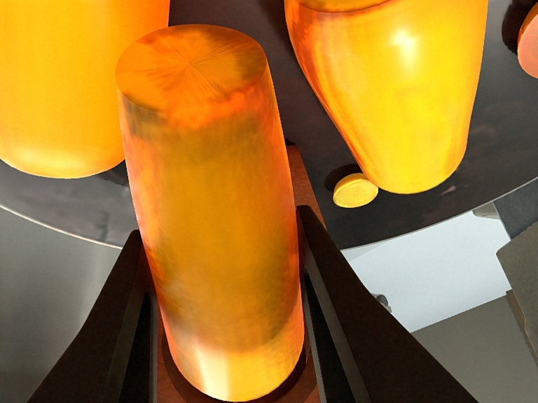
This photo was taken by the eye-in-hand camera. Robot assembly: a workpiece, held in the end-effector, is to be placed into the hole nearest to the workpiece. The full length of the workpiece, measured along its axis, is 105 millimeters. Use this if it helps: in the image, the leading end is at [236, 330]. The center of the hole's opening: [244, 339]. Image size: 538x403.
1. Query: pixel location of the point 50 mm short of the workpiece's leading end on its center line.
[223, 249]

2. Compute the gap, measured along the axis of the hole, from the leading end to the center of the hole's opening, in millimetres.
9.1 mm

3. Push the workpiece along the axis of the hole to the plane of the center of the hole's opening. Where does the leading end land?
[237, 340]

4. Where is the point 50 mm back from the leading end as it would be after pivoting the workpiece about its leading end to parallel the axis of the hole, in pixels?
[225, 255]

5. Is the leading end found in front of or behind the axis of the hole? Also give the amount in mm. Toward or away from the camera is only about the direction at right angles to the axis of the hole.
In front, 0.2 mm

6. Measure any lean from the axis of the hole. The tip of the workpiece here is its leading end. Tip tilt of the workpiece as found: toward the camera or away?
As found, the tip is tilted 2° toward the camera.

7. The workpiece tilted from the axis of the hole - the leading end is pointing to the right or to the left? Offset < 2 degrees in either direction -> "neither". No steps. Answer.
neither

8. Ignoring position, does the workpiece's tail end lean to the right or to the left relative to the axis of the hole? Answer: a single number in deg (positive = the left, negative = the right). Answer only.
0

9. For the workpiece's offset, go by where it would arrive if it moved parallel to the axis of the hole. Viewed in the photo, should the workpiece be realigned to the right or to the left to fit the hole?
Right
